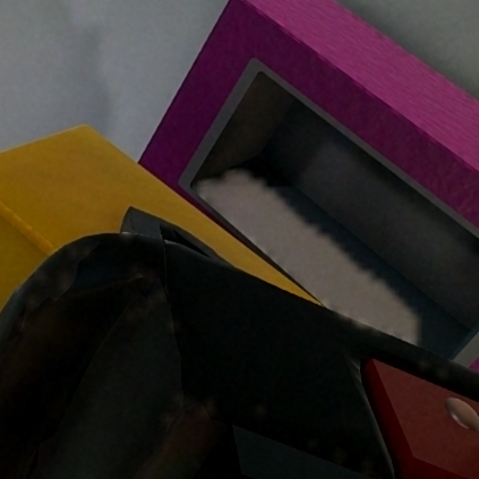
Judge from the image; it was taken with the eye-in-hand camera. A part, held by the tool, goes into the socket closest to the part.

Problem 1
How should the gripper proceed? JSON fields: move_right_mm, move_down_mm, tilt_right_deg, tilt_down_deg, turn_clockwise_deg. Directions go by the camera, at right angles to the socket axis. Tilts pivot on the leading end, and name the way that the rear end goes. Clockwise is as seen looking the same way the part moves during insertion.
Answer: {"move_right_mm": 13.2, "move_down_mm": -3.8, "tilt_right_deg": -9, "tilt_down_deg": 2, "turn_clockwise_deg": 1}

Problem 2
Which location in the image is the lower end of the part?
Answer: (177, 292)

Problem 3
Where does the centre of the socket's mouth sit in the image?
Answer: (339, 226)

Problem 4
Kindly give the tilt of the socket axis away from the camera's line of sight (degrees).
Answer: 27.9°

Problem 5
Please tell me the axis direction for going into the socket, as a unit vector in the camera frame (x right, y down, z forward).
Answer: [0.59, -0.16, 0.79]

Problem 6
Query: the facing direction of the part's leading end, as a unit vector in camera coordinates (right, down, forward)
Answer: [0.46, -0.15, 0.88]

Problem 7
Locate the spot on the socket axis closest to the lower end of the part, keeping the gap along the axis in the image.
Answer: (245, 290)

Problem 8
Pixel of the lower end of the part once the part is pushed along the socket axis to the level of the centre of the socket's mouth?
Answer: (279, 231)
